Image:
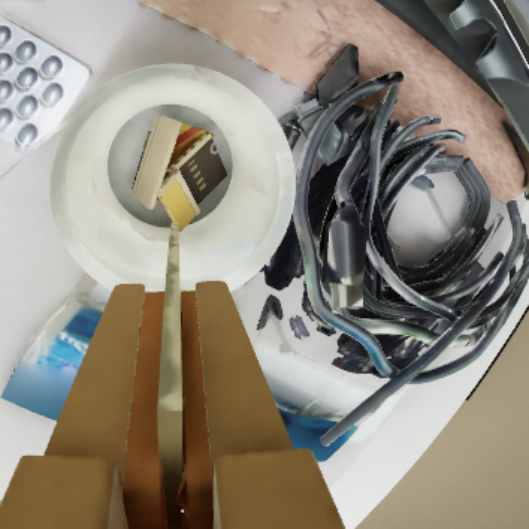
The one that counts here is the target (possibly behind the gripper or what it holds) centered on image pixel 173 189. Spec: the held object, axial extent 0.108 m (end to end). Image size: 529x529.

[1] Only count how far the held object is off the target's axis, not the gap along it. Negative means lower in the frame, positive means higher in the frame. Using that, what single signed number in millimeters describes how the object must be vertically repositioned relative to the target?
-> +9 mm
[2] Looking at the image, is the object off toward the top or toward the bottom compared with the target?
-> It's off toward the bottom of the image.
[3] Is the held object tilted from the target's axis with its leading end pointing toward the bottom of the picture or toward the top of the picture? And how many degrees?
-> down, 1°
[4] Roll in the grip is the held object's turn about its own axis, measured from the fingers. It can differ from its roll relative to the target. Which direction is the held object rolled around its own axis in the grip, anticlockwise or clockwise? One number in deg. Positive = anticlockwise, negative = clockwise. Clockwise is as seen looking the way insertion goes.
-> -2
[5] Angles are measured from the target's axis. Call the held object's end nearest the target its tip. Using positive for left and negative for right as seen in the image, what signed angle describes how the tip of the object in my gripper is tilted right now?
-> -2°
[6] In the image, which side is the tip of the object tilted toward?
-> Right
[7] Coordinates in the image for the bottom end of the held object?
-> [175, 223]
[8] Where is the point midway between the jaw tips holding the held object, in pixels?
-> [172, 326]
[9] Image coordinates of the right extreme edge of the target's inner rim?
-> [292, 189]
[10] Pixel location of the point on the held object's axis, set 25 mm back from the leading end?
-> [174, 243]
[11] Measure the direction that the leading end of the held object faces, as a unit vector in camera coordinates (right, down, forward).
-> [-0.04, -0.28, 0.96]
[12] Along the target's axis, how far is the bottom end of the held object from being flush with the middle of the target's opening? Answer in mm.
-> Hard to tell when looking along the axis: about 6 to 22 mm. A side view would settle it.
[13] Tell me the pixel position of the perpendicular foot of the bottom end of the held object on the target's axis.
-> [174, 195]
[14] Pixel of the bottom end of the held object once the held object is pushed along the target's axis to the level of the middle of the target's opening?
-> [174, 215]
